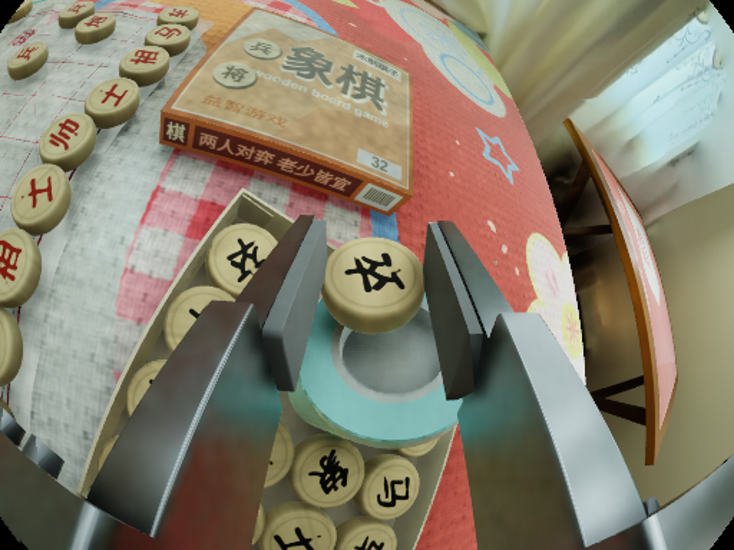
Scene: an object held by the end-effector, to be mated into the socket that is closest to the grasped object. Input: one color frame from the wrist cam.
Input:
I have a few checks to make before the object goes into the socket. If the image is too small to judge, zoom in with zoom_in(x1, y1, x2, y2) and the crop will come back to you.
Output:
zoom_in(210, 170, 490, 450)
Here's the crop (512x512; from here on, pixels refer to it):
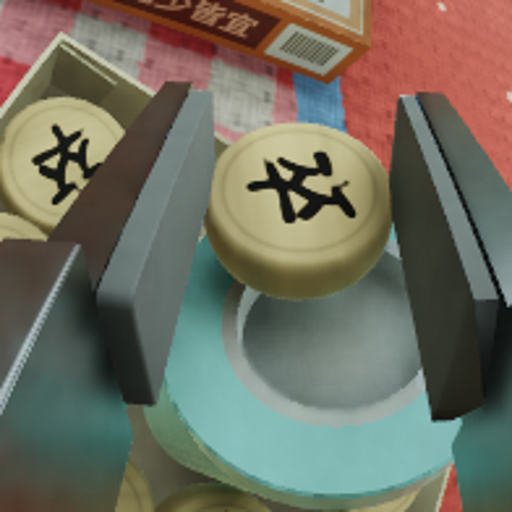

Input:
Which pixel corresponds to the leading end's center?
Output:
(297, 228)

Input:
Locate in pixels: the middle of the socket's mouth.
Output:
(336, 317)

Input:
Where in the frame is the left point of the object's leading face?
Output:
(212, 225)

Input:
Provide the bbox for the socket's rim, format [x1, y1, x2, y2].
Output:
[237, 239, 434, 410]

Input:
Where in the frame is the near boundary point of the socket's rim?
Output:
(337, 410)

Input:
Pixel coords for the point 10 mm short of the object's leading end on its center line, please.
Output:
(299, 188)

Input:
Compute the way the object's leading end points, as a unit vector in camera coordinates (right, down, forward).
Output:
[-0.02, 0.63, 0.78]

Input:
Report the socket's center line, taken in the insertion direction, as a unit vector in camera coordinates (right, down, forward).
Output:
[0.04, 0.68, 0.73]

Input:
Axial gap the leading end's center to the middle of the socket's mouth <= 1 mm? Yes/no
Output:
No

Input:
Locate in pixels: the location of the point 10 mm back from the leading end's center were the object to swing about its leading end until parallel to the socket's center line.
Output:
(295, 185)

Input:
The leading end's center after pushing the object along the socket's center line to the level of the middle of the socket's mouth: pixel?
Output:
(298, 250)

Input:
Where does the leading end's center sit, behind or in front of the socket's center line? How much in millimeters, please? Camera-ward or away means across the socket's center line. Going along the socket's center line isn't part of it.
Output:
Behind, 12.8 mm

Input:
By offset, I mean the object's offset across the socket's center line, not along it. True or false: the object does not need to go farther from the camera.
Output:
True

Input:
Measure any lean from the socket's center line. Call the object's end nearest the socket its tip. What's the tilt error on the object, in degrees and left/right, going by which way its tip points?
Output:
4° left

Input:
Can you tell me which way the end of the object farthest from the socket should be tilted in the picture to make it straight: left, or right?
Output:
Left

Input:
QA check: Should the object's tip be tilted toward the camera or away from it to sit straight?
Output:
The tip should be tilted 4° toward the camera.

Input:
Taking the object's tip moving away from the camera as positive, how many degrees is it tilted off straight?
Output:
4°

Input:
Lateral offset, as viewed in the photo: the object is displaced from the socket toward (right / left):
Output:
Left
